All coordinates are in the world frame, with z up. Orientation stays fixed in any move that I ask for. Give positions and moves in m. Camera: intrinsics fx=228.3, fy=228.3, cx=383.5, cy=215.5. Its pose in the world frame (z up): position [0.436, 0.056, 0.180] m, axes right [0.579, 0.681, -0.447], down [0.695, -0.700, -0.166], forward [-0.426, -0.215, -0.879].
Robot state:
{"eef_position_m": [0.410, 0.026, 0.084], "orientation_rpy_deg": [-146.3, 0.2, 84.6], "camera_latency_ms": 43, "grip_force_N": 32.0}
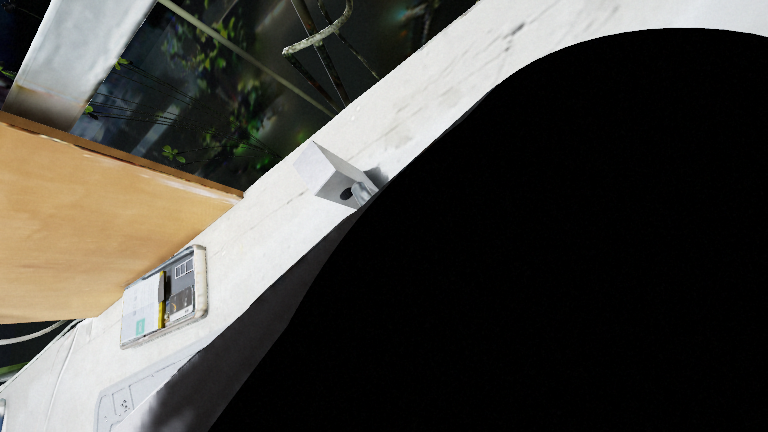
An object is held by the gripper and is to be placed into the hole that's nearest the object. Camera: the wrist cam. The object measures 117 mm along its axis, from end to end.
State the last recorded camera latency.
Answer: 43 ms
